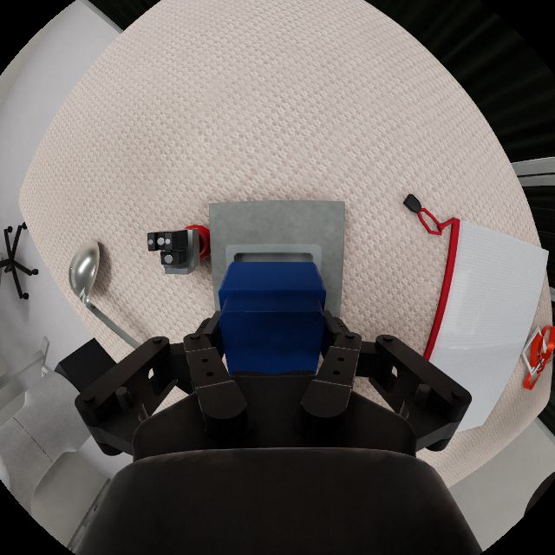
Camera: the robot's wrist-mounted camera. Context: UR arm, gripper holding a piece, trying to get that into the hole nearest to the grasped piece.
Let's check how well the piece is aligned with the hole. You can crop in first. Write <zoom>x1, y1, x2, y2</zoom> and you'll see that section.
<zoom>180, 200, 360, 380</zoom>
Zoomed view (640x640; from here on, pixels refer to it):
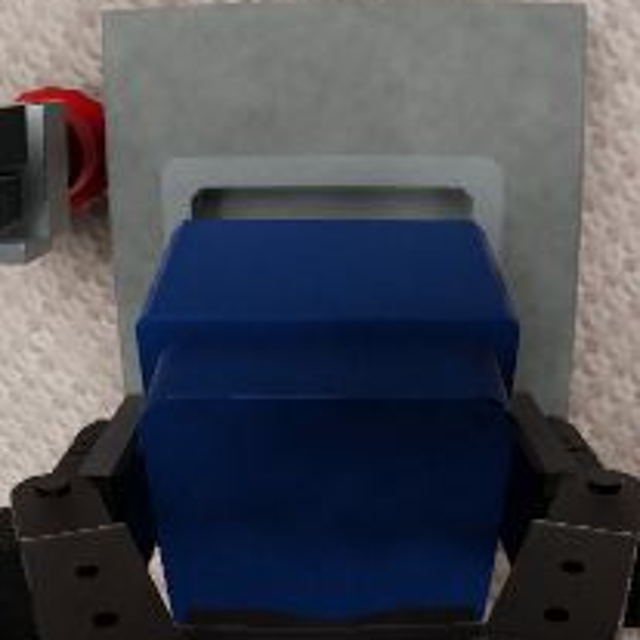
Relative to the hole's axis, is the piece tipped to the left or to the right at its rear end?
right
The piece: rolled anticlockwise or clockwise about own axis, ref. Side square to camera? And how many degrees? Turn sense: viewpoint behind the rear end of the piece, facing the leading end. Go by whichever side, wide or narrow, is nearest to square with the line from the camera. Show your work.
Across its leading end, its midline runs from [185, 354] to [472, 355]
Square to the camera, that would run from [185, 352] to [472, 356]
So it's rolled about 1° anticlockwise
Answer: anticlockwise, 1 degree
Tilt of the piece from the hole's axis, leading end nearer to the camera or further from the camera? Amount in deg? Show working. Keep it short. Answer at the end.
If it were straight, the piece would be seen about 20° from end-on
It's seen about 33° from end-on
Its rear end leans 33 - 20 = 13° further from the camera, so its leading end points nearer to the camera
Answer: nearer, 13 degrees
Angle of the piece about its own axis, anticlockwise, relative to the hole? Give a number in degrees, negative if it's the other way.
-1
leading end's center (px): [329, 355]
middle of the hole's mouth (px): [331, 328]
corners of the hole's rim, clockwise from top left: [189, 187], [473, 187], [463, 457], [205, 451]
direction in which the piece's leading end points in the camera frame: [-0.01, -0.46, 0.89]
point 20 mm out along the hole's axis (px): [322, 358]
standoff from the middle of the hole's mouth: 16.4 mm
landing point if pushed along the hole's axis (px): [335, 330]
